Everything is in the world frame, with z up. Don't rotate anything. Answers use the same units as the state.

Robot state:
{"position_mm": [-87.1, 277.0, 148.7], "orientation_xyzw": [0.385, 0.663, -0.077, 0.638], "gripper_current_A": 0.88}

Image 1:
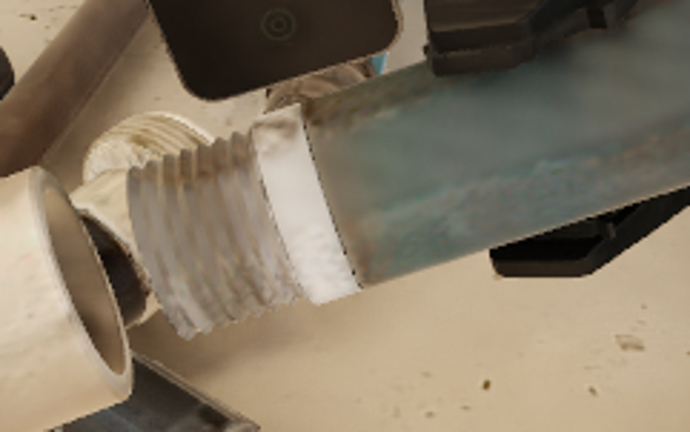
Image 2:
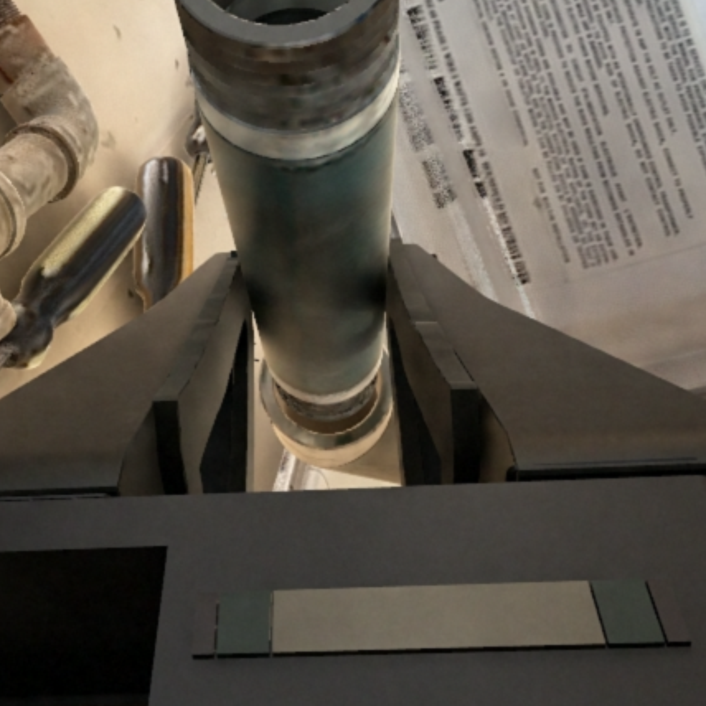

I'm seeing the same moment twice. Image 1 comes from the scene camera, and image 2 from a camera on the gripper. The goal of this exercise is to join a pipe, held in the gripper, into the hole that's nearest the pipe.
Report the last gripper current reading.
0.88 A
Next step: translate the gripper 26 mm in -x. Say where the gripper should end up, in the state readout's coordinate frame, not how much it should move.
[-113.1, 277.0, 148.7]
